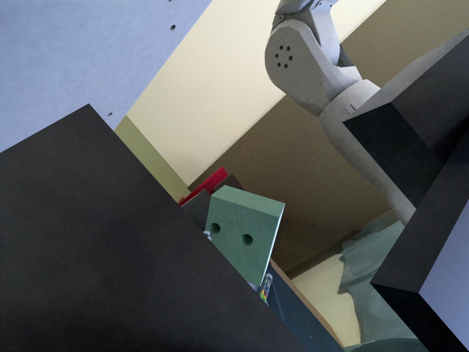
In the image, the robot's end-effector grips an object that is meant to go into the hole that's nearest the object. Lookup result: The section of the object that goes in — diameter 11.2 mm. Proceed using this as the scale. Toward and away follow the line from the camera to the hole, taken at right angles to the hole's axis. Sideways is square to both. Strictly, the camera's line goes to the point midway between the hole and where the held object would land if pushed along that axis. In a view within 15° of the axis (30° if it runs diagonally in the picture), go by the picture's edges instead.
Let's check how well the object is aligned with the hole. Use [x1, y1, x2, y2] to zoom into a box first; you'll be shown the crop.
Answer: [170, 170, 270, 270]
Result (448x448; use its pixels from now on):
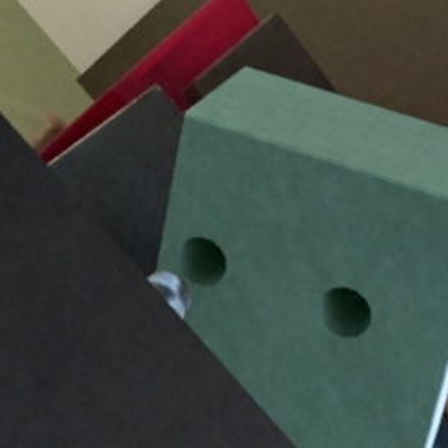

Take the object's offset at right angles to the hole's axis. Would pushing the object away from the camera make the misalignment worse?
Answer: No

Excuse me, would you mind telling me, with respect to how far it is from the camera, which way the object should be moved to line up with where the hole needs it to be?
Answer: Farther from the camera

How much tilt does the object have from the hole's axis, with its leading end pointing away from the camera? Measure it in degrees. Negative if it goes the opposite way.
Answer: 14.8
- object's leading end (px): (166, 295)
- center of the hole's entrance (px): (201, 261)
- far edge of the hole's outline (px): (186, 278)
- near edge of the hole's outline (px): (217, 244)
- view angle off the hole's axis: 33.7°
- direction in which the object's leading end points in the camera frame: [0.08, -0.10, 0.99]
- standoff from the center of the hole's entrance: 0.0294 m
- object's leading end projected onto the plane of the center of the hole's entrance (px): (216, 240)
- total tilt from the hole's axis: 15.6°
